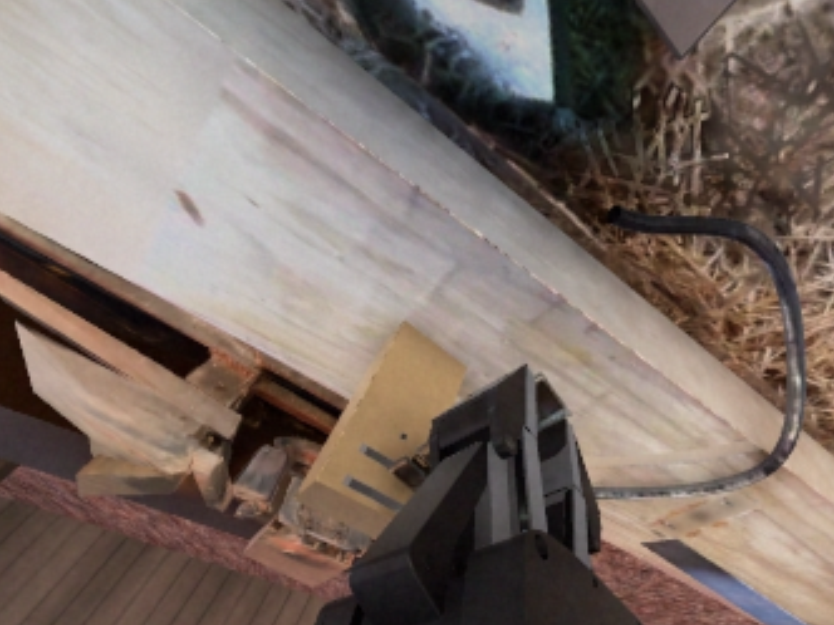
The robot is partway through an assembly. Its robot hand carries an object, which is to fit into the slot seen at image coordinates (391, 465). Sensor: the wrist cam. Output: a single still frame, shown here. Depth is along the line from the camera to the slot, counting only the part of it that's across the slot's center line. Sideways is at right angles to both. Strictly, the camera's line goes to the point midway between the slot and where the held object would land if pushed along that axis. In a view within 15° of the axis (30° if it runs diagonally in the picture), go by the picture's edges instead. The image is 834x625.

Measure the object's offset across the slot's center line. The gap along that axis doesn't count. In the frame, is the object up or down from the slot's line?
It's down from the line in the frame.

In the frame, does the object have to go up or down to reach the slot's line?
It has to go up in the frame.

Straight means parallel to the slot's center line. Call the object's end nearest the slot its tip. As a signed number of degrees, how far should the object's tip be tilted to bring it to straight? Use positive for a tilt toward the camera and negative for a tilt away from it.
-23°

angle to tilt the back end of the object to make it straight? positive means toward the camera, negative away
+23°
